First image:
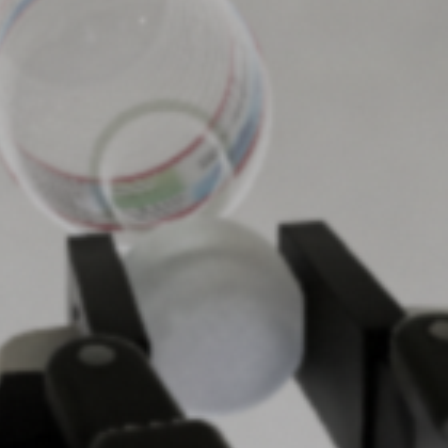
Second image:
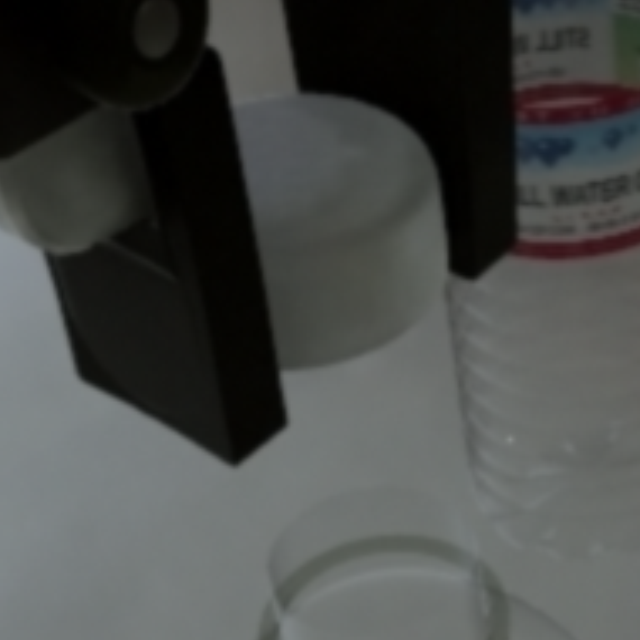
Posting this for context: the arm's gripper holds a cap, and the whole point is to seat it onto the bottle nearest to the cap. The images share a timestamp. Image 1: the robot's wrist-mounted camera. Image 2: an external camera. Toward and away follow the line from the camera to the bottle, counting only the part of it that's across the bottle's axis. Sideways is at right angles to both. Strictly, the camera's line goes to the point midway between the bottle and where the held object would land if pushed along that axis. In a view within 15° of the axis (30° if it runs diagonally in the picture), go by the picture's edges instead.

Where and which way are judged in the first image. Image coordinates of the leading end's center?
[198, 302]
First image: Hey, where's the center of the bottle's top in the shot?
[172, 190]
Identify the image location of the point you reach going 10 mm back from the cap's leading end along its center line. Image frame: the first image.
[213, 331]
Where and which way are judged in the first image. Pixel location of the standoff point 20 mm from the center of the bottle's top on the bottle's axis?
[195, 235]
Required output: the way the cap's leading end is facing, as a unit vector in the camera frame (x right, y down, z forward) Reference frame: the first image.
[-0.01, -0.26, 0.97]
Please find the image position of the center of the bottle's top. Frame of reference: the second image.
[371, 558]
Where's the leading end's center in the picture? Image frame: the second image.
[298, 275]
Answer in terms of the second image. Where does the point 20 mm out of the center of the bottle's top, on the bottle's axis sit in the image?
[343, 413]
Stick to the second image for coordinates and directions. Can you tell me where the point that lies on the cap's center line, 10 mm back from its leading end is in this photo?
[283, 185]
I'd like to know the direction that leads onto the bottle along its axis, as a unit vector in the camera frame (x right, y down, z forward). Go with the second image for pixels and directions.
[0.07, 0.68, 0.73]
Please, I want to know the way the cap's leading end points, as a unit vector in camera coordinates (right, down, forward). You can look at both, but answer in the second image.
[0.04, 0.66, 0.75]
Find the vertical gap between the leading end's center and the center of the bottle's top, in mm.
32.9
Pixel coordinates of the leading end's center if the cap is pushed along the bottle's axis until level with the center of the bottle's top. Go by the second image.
[349, 526]
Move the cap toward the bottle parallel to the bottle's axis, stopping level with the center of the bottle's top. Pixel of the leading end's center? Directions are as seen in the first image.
[160, 218]
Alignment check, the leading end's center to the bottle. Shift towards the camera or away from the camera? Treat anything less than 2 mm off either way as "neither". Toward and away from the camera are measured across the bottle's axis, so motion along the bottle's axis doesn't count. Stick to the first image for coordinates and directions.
Towards
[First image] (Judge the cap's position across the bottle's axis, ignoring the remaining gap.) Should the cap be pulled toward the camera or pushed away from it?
pulled
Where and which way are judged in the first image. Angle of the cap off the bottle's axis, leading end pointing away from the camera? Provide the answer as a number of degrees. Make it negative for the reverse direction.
2
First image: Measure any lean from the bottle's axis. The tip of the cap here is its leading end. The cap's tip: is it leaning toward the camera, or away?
away
